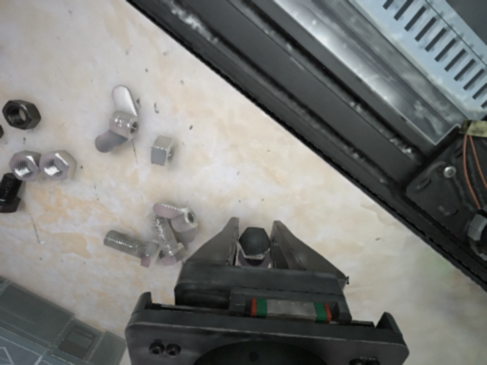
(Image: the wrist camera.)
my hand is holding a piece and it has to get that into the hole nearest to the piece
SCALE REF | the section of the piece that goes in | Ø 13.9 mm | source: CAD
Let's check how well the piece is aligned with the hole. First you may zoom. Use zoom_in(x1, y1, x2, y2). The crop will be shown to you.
zoom_in(200, 190, 300, 290)
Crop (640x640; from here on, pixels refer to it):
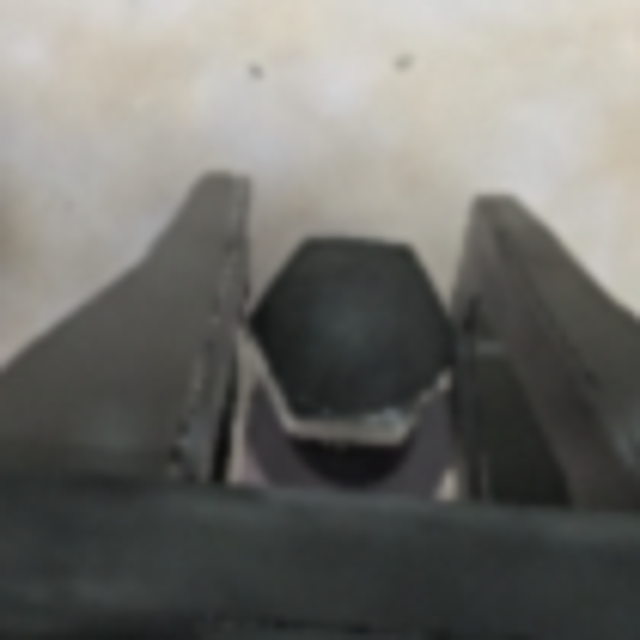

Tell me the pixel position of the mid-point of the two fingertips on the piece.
(354, 241)

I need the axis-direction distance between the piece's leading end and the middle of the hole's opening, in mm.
9.1 mm

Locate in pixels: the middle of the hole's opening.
(351, 425)

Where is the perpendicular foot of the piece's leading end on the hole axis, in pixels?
(358, 391)

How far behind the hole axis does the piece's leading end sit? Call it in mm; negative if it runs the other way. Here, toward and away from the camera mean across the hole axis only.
-2.4

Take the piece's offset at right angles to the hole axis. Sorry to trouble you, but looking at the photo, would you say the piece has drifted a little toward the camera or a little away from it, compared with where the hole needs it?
toward

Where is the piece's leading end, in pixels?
(341, 404)

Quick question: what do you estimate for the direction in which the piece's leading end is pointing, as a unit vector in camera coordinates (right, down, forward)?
[-0.02, 0.50, 0.87]

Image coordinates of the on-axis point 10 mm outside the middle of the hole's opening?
(358, 388)

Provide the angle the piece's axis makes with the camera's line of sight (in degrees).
14°

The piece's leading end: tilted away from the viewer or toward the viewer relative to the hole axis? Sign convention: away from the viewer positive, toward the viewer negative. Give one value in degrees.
14

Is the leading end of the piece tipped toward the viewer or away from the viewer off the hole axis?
away

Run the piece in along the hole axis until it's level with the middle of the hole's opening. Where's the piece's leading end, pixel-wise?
(334, 438)

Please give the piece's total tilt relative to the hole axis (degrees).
14°
